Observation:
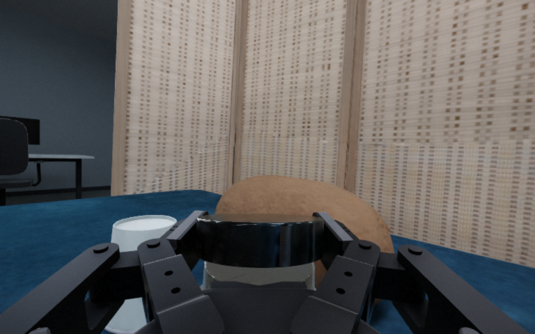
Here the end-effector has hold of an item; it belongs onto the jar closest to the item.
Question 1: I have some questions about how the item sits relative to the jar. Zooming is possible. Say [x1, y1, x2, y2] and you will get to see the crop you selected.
[170, 124, 380, 334]
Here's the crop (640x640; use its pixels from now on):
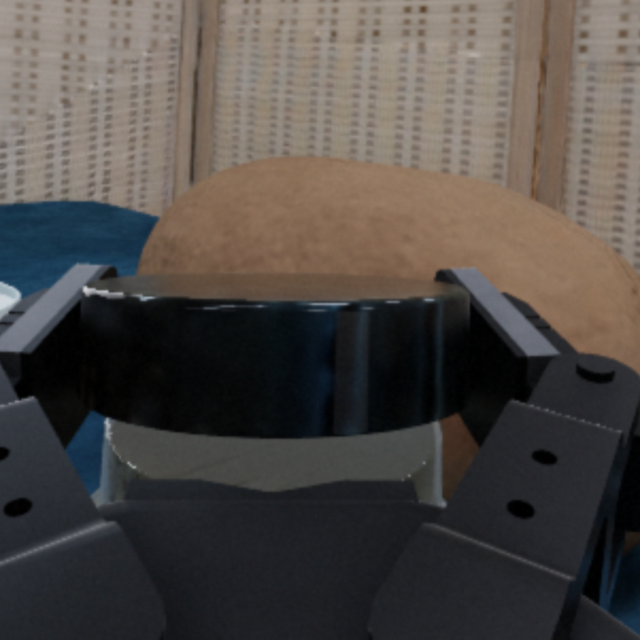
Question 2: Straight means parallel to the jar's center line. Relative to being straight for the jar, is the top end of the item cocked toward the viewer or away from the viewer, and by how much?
Away from the viewer, 10.1°
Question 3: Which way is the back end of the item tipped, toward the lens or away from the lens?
Away from the lens
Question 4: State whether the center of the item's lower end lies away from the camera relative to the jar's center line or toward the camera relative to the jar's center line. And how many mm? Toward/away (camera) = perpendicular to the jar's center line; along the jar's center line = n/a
toward, 3 mm
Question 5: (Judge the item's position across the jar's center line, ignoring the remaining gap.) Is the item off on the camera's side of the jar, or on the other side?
the camera's side
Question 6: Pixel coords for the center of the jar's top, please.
(274,413)
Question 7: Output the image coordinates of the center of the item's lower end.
(275,387)
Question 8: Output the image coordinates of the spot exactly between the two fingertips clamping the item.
(276,309)
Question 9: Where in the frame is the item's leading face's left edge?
(83,385)
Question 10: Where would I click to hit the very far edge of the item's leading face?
(277,355)
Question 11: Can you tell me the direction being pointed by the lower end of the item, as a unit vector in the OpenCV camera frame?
[-0.01, 0.99, -0.12]
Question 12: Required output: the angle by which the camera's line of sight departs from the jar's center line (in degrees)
66.7°
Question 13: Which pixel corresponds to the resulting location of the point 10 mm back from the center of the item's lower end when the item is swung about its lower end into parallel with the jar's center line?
(277,329)
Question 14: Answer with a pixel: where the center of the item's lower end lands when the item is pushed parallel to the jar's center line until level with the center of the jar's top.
(273,421)
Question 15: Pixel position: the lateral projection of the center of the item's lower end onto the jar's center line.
(276,379)
